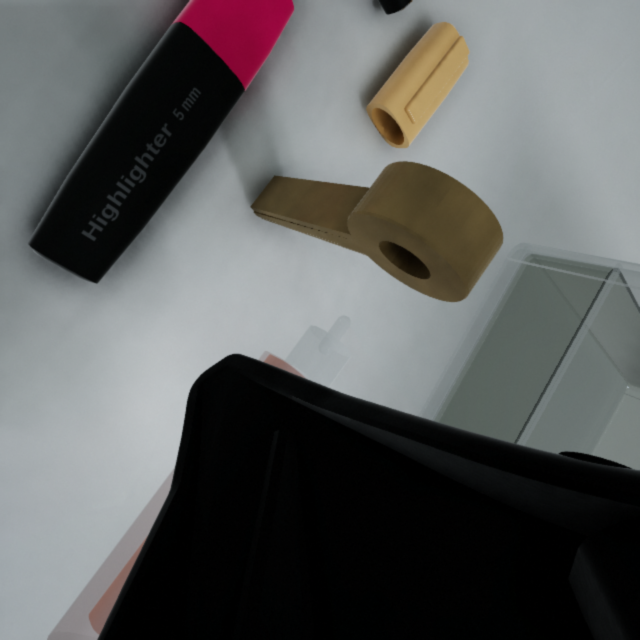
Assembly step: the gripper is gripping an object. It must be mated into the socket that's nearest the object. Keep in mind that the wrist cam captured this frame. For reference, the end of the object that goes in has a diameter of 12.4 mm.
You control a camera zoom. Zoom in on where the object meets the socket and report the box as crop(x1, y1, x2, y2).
crop(220, 160, 460, 400)
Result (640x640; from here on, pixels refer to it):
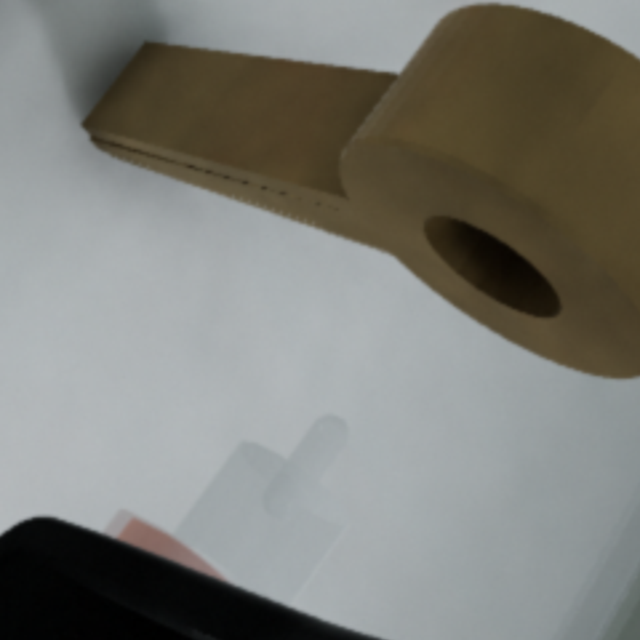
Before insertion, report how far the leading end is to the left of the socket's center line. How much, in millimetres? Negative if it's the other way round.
3
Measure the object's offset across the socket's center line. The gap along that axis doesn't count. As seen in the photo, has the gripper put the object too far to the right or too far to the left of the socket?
It has put it too far to the left.
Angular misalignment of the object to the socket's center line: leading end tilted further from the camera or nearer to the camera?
further
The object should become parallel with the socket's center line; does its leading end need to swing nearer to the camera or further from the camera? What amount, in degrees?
8° nearer
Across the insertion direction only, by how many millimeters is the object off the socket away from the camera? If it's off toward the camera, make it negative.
+4 mm
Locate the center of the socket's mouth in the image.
[490, 268]
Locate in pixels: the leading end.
[341, 418]
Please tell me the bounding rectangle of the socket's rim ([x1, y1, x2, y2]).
[423, 215, 560, 318]
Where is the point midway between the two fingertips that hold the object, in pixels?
[201, 609]
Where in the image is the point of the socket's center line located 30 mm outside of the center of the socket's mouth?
[301, 534]
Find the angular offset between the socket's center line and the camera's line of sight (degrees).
71
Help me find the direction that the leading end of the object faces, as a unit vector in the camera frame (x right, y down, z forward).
[0.58, -0.77, 0.26]
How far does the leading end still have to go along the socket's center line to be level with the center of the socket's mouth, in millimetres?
19 mm
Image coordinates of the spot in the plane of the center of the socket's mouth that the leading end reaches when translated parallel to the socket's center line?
[455, 258]
